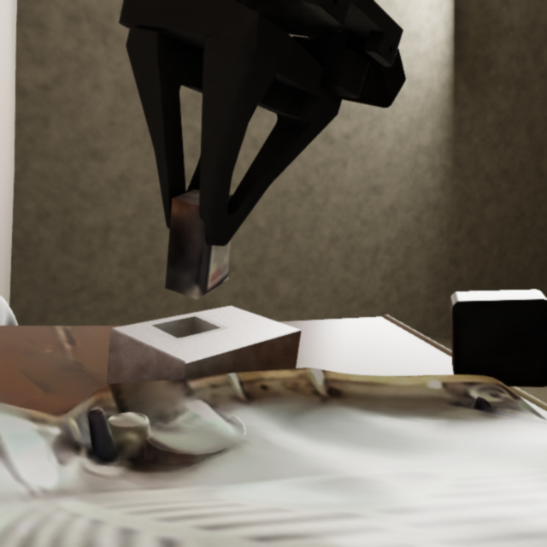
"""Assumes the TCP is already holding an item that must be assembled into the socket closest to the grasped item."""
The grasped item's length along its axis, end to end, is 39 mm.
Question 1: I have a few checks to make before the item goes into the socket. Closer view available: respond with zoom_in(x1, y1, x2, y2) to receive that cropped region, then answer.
zoom_in(100, 160, 370, 430)
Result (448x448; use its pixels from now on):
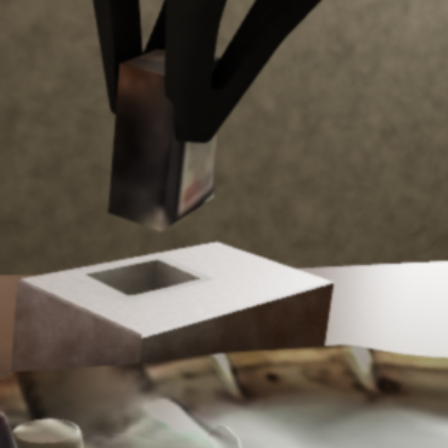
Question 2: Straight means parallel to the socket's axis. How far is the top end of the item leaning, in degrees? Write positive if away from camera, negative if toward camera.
-11°
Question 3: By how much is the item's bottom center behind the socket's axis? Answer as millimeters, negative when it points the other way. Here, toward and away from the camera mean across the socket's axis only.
-26.2
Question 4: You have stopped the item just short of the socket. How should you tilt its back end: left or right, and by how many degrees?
Right, 4°
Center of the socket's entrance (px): [144, 276]
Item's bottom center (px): [162, 204]
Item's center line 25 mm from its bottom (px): [164, 116]
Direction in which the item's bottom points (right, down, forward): [-0.07, 0.92, 0.39]
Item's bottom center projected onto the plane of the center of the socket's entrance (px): [152, 306]
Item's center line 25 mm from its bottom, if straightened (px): [172, 112]
